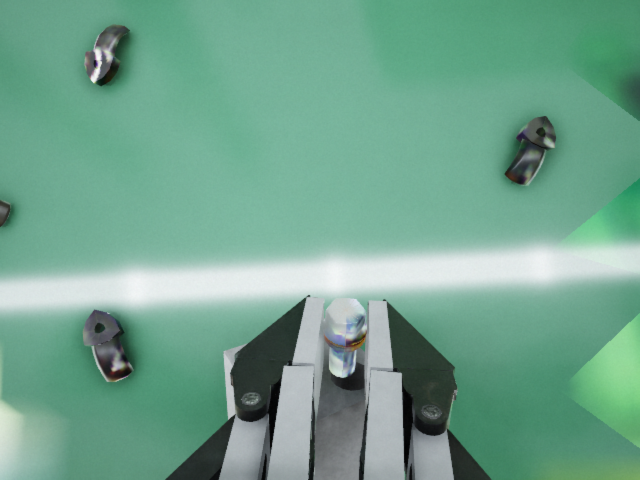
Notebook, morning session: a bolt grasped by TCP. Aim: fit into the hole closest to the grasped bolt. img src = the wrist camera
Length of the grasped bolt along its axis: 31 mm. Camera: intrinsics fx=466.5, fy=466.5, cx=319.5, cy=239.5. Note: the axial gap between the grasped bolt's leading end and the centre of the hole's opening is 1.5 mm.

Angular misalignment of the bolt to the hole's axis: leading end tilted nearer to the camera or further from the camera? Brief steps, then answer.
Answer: If it were straight, the bolt would be seen about 49° from end-on
It's seen about 37° from end-on
Its back end leans 49 - 37 = 12° nearer to the camera, so its leading end points further from the camera
Answer: Further
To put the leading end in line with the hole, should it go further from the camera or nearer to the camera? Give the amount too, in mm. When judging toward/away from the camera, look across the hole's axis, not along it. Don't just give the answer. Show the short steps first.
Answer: Leading end at (341, 367), hole at (351, 375)
Gap along the axis ≈ 1.5 mm
Pushed straight in, it lands at (341, 371)
Its miss has a component of 3.2 px further from the camera
Scale that way ≈ 1.85 px/mm
Offset = 3.2 / 1.85 = 1.7 mm
Answer: Nearer, 1.7 mm
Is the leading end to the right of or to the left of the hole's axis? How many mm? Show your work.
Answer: Leading end at (341, 367), hole at (351, 375)
Gap along the axis ≈ 1.5 mm
Pushed straight in, it lands at (341, 371)
Its miss has a component of 9.6 px to the left
Scale that way ≈ 2.72 px/mm
Offset = 9.6 / 2.72 = 3.5 mm
Answer: Left, 3.5 mm
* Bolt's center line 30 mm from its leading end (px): (345, 311)
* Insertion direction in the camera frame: [-0.03, 0.90, 0.43]
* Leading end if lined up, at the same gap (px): (351, 372)
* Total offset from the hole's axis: 3.9 mm
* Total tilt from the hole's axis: 13°
